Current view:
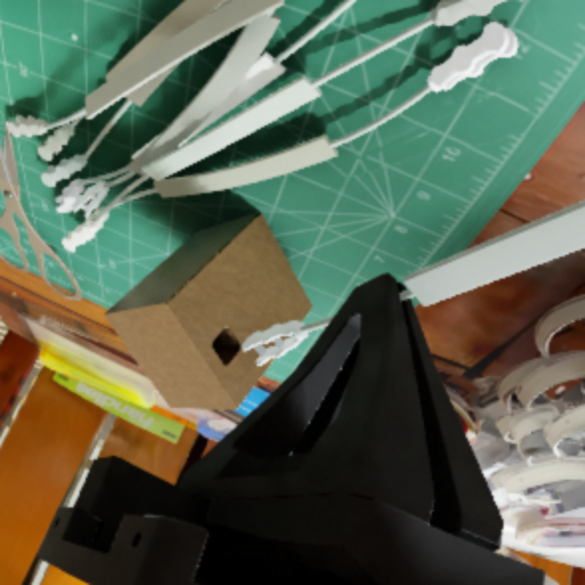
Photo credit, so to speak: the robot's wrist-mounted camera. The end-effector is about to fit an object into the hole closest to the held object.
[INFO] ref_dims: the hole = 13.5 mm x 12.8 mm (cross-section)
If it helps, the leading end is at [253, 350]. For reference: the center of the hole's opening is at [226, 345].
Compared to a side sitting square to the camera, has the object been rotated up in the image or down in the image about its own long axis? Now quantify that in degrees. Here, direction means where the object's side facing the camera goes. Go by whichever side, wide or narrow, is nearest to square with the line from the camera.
24° down
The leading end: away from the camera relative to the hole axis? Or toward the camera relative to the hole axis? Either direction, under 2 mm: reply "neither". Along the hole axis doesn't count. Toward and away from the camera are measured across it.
toward
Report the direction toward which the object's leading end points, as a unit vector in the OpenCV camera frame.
[-0.56, 0.35, 0.75]
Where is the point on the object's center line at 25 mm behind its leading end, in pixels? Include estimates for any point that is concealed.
[290, 336]
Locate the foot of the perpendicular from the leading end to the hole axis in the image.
[268, 341]
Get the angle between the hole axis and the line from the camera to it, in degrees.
44
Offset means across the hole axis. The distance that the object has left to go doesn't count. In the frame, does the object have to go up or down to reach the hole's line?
It has to go up in the frame.
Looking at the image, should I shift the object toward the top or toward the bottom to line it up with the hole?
Shift it toward the top of the image.
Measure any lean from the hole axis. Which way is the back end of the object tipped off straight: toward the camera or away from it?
The back end is tipped toward the camera.
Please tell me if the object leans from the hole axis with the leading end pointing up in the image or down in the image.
down
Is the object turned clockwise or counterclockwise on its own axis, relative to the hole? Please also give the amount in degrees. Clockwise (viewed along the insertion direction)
0°
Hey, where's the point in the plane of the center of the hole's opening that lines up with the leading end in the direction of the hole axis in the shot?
[211, 353]
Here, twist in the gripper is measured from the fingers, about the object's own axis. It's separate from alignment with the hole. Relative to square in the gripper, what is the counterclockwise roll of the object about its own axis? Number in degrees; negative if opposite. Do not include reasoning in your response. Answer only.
-18
